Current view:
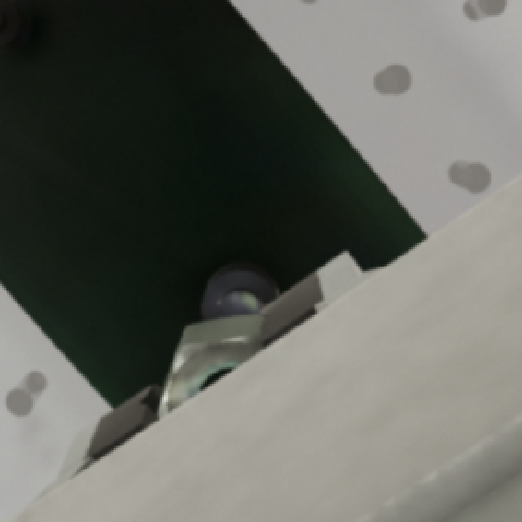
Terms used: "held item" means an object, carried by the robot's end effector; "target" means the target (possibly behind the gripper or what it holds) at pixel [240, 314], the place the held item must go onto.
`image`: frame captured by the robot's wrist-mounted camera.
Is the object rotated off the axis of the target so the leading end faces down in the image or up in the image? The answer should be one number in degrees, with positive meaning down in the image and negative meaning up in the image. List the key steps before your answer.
Leading end at [235, 378]
10 mm back along its center line: [234, 405]
If it were straight, that would be at [233, 399]
The difference has a component of 6.2 px down in the image
At about 7.11 px/mm, that's 6.2 / 7.11 = 0.9 mm
Its tail end leans asin(0.9 / 10) = 5° that way, so its leading end points up in the image
So: -5
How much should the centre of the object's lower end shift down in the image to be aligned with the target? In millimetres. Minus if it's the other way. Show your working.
Leading end at [235, 378], target at [240, 314]
Gap along the axis ≈ 33.3 mm
Pushed straight on, it lands at [240, 327]
Its miss has a component of 12.7 px down in the image
Scale that way ≈ 5.48 px/mm
Offset = 12.7 / 5.48 = 2.3 mm
So: -2.3
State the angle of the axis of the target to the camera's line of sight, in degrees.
12°
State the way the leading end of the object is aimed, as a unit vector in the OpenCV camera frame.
[-0.04, -0.27, 0.96]
